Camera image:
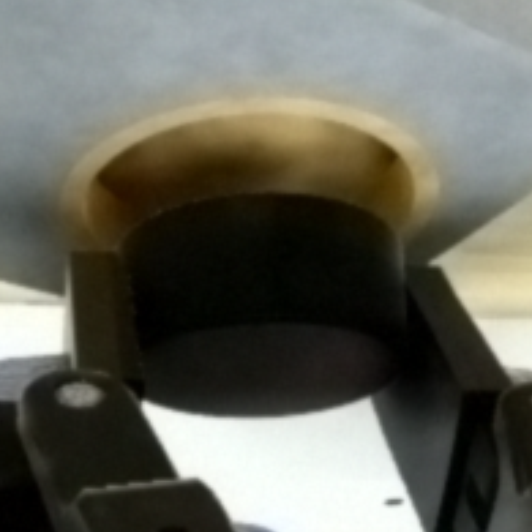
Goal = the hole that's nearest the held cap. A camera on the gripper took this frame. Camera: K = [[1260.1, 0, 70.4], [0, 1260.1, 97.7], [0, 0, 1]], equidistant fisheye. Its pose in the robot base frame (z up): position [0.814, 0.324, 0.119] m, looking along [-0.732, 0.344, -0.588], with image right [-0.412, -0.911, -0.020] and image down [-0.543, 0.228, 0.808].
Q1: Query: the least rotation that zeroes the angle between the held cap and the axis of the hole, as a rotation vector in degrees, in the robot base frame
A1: [2, 3, 0]
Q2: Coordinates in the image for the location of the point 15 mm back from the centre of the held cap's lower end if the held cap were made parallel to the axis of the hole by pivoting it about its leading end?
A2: (263, 361)
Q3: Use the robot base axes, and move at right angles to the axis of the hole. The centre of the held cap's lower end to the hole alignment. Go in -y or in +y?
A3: -y
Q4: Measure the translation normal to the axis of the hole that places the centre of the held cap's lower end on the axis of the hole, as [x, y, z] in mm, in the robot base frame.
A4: [6.2, -1.1, 0.0]
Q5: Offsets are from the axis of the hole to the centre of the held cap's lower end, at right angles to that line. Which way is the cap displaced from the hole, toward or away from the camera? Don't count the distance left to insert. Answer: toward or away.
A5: away
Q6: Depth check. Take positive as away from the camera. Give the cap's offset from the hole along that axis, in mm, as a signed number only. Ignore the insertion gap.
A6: +6
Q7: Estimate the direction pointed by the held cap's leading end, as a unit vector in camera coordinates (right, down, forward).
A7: [0.03, -0.84, 0.54]
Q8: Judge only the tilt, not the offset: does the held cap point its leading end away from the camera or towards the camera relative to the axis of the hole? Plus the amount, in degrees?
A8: towards, 3.4 degrees
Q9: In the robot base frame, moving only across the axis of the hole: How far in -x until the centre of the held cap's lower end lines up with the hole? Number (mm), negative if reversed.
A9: -6
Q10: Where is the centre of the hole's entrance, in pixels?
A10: (249, 209)
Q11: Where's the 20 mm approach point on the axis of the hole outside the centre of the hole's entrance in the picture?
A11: (258, 347)
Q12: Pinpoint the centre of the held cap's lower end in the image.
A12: (257, 259)
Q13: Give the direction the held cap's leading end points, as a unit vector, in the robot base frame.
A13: [0.05, -0.04, -1.00]
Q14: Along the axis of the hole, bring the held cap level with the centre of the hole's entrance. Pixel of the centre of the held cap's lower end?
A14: (255, 232)
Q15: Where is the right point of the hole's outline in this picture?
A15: (415, 197)
